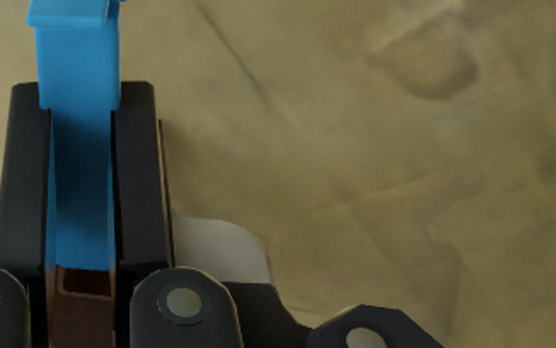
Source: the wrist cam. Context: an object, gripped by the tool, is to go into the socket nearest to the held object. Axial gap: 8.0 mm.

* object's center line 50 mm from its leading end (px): [78, 16]
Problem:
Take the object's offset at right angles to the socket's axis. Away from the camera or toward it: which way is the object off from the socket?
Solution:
toward
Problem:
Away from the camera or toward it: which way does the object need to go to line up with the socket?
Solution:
away
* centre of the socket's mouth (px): [97, 273]
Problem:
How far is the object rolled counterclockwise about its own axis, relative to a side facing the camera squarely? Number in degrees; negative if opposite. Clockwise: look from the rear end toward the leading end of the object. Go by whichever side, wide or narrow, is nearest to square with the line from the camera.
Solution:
-8
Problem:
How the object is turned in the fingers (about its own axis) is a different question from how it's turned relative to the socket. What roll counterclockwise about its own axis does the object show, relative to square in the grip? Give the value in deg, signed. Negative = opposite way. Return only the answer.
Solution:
-5
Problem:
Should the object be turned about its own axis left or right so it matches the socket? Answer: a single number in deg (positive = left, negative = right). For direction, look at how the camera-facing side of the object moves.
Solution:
-6
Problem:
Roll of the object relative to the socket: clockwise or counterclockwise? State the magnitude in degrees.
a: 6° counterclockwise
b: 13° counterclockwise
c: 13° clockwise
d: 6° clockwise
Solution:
d
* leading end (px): [88, 251]
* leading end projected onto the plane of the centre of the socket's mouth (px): [81, 280]
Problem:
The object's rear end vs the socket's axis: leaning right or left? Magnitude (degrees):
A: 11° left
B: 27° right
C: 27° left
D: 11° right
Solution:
A
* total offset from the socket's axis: 3.5 mm
